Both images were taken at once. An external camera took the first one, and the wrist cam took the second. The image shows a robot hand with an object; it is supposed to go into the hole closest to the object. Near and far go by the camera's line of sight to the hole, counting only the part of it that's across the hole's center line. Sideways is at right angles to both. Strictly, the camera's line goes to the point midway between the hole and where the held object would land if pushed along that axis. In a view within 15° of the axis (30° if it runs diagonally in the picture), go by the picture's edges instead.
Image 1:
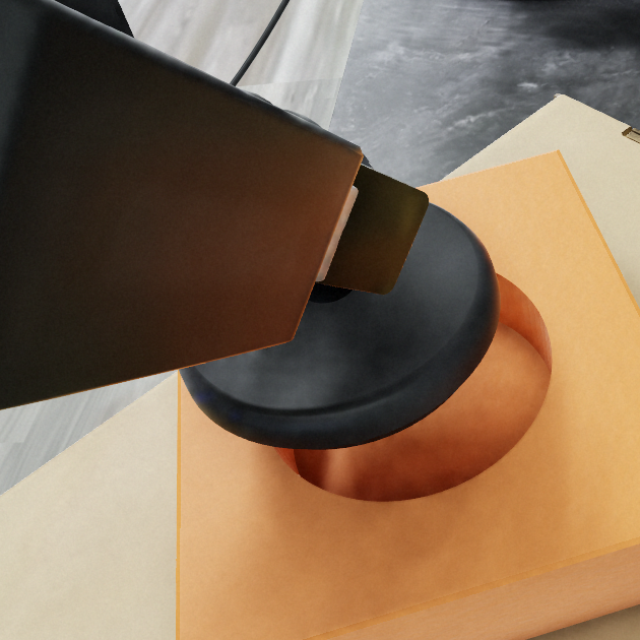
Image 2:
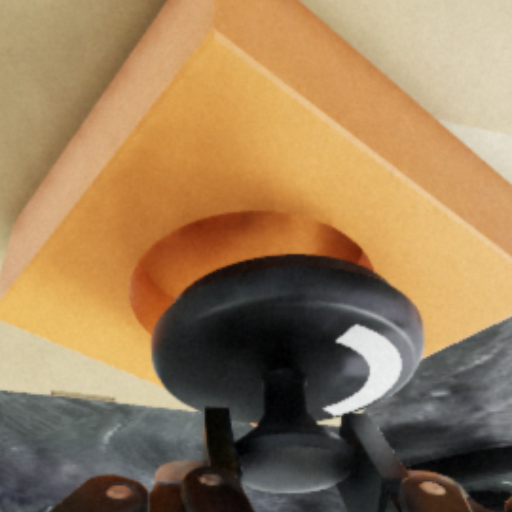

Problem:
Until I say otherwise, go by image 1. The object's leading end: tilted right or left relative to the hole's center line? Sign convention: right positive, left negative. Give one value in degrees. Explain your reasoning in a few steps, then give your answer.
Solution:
Leading end at [349, 332]
10 mm back along its center line: [338, 304]
If it were straight, that would be at [337, 306]
The difference has a component of 1.8 px right
At about 4.34 px/mm, that's 1.8 / 4.34 = 0.4 mm
Its tail end leans asin(0.4 / 10) = 2° that way, so its leading end points left
So: -2
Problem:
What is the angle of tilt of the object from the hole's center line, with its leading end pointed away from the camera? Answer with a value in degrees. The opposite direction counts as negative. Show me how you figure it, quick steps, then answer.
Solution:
If it were straight, the object would be seen about 42° from end-on
It's seen about 45° from end-on
Its tail end leans 45 - 42 = 3° away from the camera, so its leading end points towards the camera
So: -3
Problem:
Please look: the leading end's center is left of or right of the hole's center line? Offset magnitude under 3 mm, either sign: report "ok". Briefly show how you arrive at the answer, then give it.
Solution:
Leading end at [349, 332], hole at [405, 365]
Gap along the axis ≈ 14.6 mm
Pushed straight in, it lands at [365, 367]
Its miss has a component of 36.5 px left
Scale that way ≈ 3.87 px/mm
Offset = 36.5 / 3.87 = 9.4 mm
So: left
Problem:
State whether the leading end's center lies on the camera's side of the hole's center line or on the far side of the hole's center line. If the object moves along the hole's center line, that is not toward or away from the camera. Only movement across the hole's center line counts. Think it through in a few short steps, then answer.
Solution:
Image 1: leading end at [349, 332], hole at [405, 365]
Image 2: leading end at [280, 328], hole at [249, 301]
Let g be the gap along the axis, d the offset away from image 1's camera, and s the offset to the right in image 1
s ≈ -9.4 mm
In image 1 it looks 12.3 mm out along the axis: 0.62 g + 0.79 d + 0.03 s = 12.3
In image 2 it looks 9.0 mm across the axis (right is positive): 0.84 d - 0.54 s = 9.0
Solving: g = 14.3 mm, d = 4.7 mm
So: far side
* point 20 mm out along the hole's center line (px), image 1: [385, 317]
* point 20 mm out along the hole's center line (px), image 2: [250, 353]
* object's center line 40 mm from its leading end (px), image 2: [288, 456]
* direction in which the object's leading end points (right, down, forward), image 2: [0.05, -0.86, 0.50]
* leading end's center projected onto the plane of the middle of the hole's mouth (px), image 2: [278, 289]
